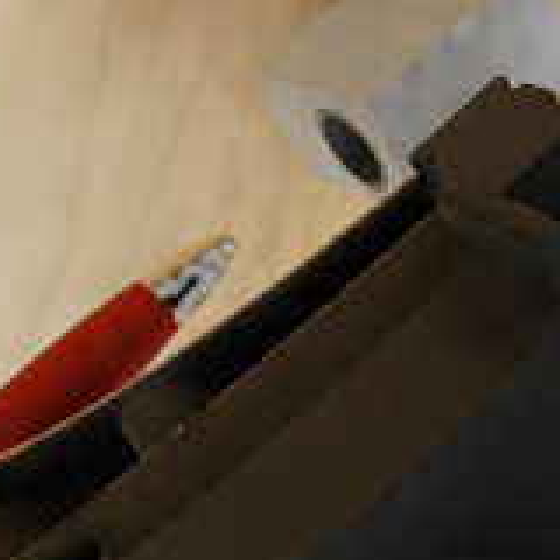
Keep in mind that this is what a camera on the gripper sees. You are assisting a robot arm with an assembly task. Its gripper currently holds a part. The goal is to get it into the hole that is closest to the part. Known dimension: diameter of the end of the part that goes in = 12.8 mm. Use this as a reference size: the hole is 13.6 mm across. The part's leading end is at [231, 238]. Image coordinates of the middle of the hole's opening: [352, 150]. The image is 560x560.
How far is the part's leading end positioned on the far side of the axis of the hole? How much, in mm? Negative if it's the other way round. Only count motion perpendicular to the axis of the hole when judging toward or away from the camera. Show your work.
Leading end at [231, 238], hole at [352, 150]
Gap along the axis ≈ 23.3 mm
Pushed straight in, it lands at [339, 148]
Its miss has a component of 7.8 px farther from the camera
Scale that way ≈ 2.24 px/mm
Offset = 7.8 / 2.24 = 3.5 mm
So: 3.5
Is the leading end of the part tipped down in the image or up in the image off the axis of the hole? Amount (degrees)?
up, 3°
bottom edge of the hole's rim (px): [379, 184]
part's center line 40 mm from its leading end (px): [36, 411]
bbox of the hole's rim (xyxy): [322, 115, 382, 184]
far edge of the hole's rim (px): [340, 160]
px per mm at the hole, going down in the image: 6.4
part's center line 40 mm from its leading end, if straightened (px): [27, 401]
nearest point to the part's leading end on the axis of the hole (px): [241, 242]
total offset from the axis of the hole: 3.8 mm
